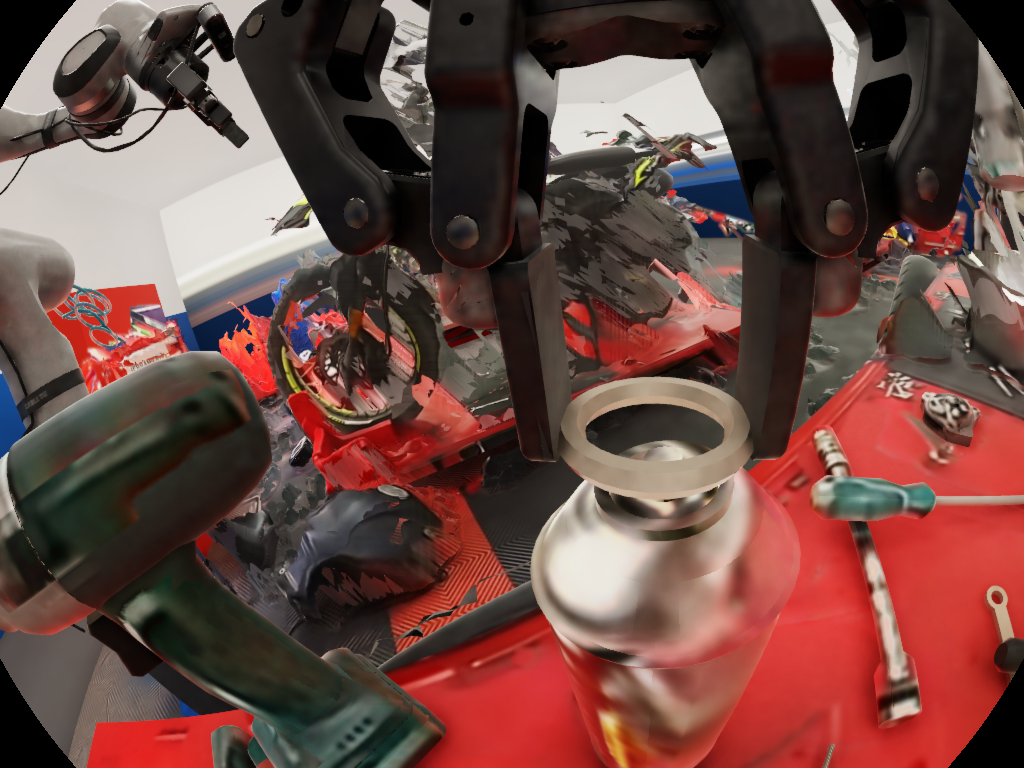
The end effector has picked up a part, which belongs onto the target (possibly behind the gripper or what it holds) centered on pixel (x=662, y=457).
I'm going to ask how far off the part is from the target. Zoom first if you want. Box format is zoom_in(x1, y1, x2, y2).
zoom_in(520, 270, 850, 600)
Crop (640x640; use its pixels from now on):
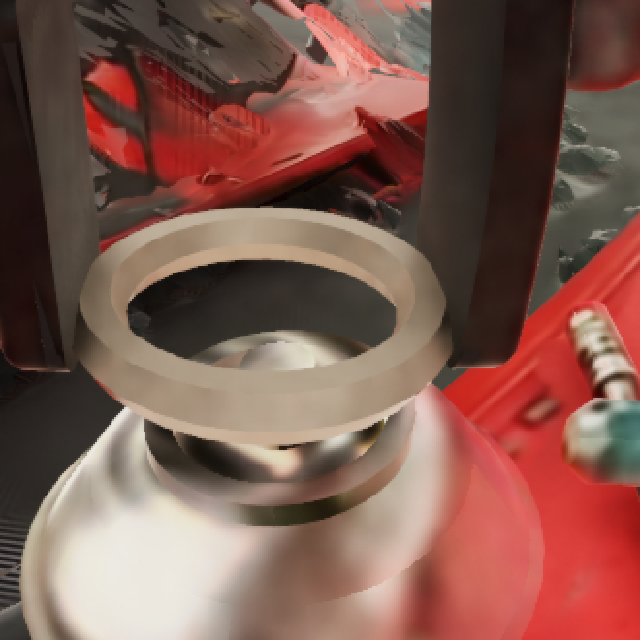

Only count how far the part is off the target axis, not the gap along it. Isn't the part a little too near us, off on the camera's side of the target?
No

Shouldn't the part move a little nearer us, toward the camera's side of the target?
Yes

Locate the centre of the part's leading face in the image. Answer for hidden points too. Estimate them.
(261, 327)

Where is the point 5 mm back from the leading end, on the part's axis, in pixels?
(262, 285)

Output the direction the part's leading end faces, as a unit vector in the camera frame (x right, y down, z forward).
[0.14, 0.91, 0.39]

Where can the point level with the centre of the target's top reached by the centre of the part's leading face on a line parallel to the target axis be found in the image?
(263, 348)
